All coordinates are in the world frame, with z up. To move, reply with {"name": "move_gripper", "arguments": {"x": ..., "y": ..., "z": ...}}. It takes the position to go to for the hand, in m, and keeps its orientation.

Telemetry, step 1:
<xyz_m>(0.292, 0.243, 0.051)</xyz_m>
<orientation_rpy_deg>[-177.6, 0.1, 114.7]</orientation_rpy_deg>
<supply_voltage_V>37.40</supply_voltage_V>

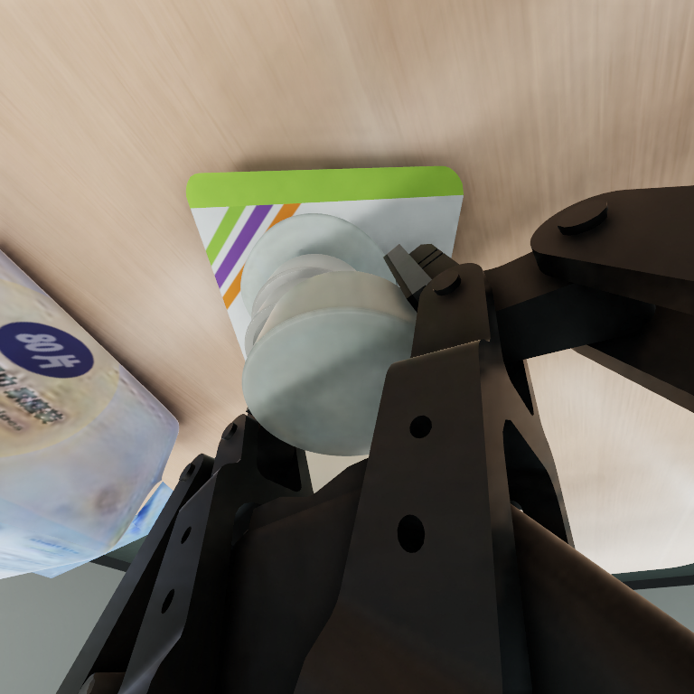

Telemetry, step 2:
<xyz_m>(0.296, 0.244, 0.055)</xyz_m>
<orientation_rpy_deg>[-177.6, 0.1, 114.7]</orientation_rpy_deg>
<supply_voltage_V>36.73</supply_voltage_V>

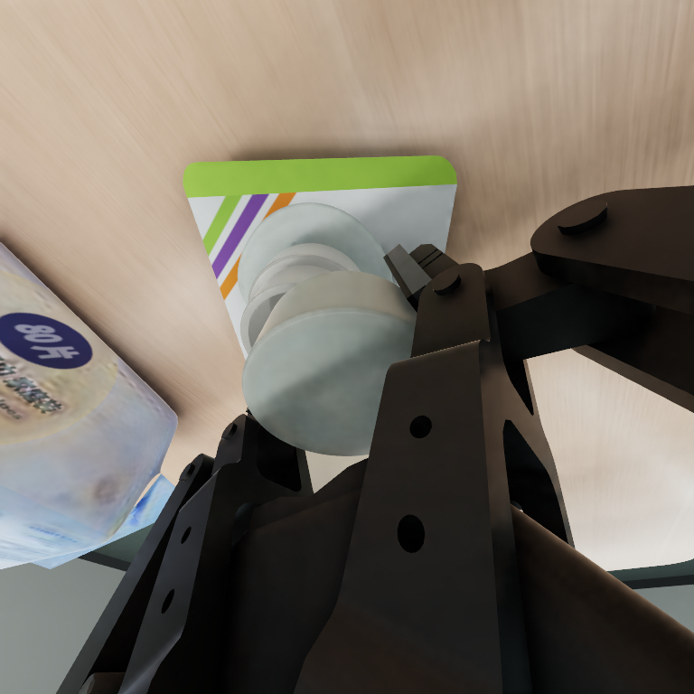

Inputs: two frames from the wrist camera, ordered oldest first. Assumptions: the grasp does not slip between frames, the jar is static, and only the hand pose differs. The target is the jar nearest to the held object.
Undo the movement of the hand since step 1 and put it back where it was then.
{"name": "move_gripper", "arguments": {"x": 0.292, "y": 0.243, "z": 0.051}}

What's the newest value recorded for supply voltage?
36.73 V
